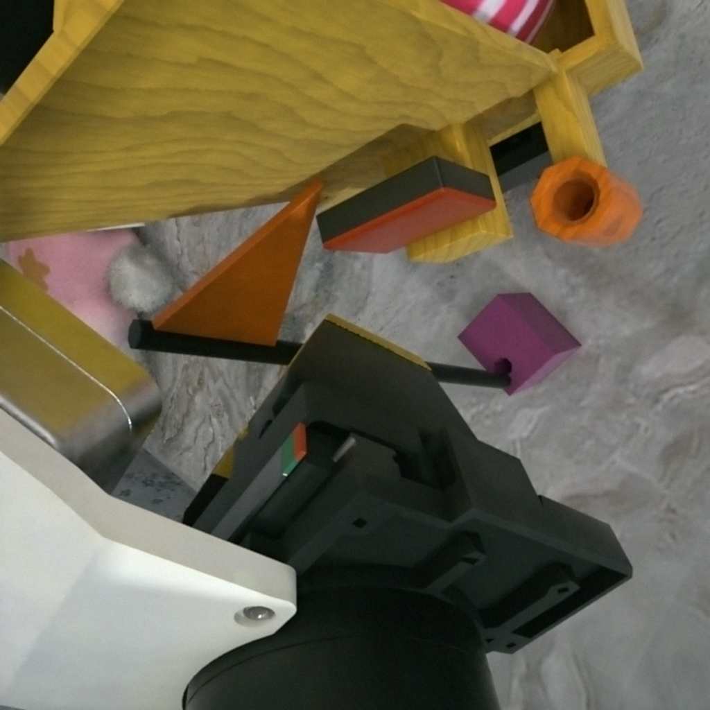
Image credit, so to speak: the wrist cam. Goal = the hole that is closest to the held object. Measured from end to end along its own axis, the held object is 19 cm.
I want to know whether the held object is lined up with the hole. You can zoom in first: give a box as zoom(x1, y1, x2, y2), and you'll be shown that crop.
zoom(450, 340, 550, 440)
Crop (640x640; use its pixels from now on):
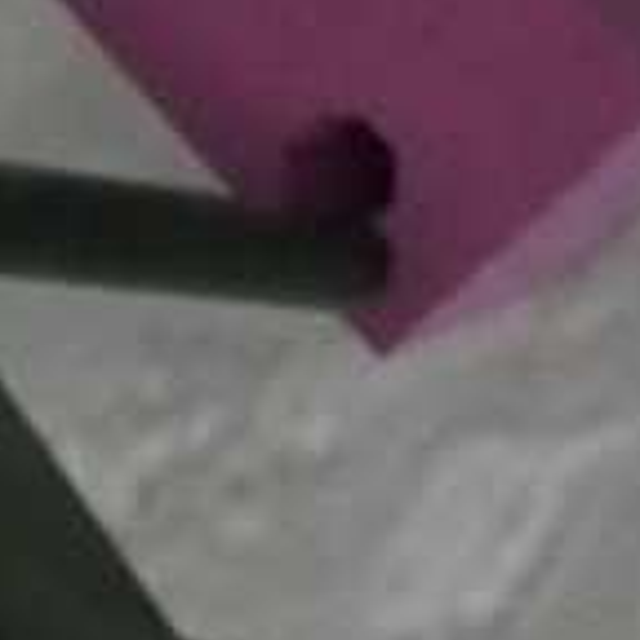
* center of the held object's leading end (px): [357, 265]
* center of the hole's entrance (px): [339, 174]
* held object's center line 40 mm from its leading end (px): [68, 228]
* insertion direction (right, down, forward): [0.59, -0.10, 0.80]
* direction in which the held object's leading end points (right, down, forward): [0.70, 0.10, 0.71]
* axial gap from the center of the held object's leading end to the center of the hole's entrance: 1.0 mm
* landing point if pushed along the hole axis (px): [362, 263]
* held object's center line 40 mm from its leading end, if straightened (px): [140, 346]
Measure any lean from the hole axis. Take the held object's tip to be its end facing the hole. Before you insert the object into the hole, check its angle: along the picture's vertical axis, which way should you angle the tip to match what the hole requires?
Up
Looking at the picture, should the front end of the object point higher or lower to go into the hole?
higher
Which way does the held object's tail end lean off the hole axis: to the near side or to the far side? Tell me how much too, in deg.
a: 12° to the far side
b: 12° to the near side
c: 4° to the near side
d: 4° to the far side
d
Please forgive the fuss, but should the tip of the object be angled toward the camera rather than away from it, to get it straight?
No
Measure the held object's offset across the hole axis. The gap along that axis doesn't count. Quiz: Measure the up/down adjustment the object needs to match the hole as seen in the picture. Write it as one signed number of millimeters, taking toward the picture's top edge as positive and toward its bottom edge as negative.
+7.2 mm
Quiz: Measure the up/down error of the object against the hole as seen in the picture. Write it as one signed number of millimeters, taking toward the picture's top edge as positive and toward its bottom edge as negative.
-7.2 mm
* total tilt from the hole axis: 14°
